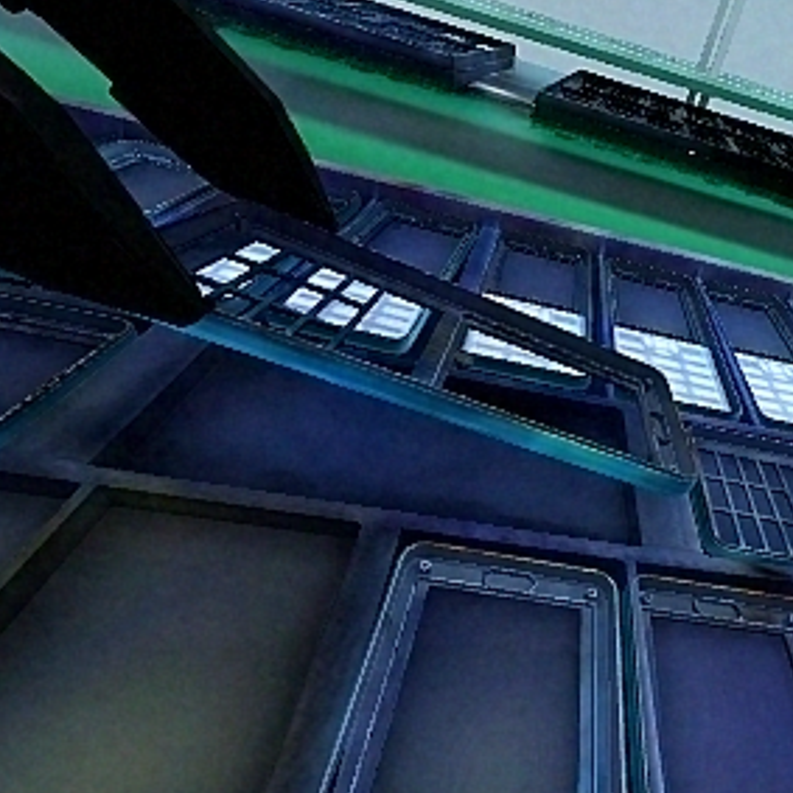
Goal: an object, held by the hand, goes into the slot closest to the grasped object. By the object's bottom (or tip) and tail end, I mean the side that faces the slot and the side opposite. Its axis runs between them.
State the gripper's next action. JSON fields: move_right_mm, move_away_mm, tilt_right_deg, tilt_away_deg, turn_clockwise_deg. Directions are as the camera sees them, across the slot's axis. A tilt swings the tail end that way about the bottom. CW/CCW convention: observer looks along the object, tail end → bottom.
{"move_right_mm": -9.7, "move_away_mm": 4.3, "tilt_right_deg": -12, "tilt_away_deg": -4, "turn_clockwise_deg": -1}
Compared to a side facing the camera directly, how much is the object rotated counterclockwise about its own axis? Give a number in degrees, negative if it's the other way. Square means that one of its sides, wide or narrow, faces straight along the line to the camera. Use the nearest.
-2
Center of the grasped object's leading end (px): (453, 358)
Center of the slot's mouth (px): (414, 429)
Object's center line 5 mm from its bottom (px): (458, 342)
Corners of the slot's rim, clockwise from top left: (79, 465), (221, 330), (625, 407), (643, 547)
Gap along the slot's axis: 31 mm
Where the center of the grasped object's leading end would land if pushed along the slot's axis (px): (447, 440)
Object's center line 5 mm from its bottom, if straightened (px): (454, 342)
